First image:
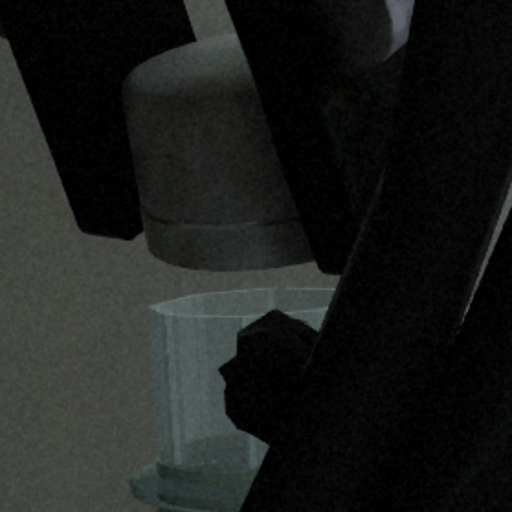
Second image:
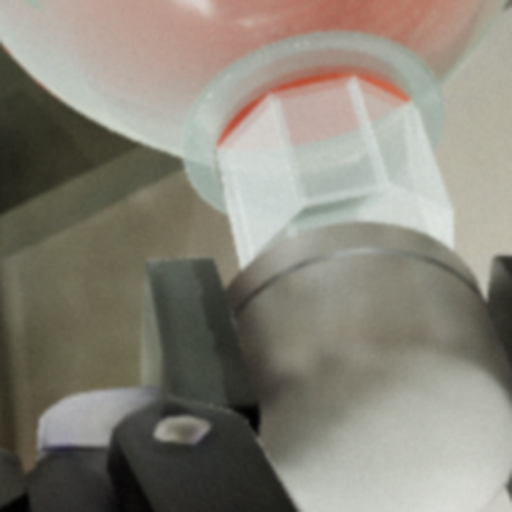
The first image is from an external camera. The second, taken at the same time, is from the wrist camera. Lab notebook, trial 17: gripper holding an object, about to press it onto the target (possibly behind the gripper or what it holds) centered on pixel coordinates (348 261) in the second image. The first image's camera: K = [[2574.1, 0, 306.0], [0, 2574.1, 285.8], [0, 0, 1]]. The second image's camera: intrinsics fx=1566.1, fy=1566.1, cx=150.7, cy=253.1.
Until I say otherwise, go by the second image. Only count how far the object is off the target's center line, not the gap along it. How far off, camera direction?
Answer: 1.7 mm too far from the camera.
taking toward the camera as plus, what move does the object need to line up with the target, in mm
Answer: +1.7 mm
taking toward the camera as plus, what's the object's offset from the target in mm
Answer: -1.7 mm
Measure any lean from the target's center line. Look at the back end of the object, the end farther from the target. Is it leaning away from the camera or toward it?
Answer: Toward it
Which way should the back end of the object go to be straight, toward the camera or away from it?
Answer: Away from the camera, by 13°.
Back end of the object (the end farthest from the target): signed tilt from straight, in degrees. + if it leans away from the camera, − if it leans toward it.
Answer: -13°
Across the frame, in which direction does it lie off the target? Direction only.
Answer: left
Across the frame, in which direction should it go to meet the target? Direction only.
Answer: right
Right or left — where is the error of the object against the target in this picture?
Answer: Left
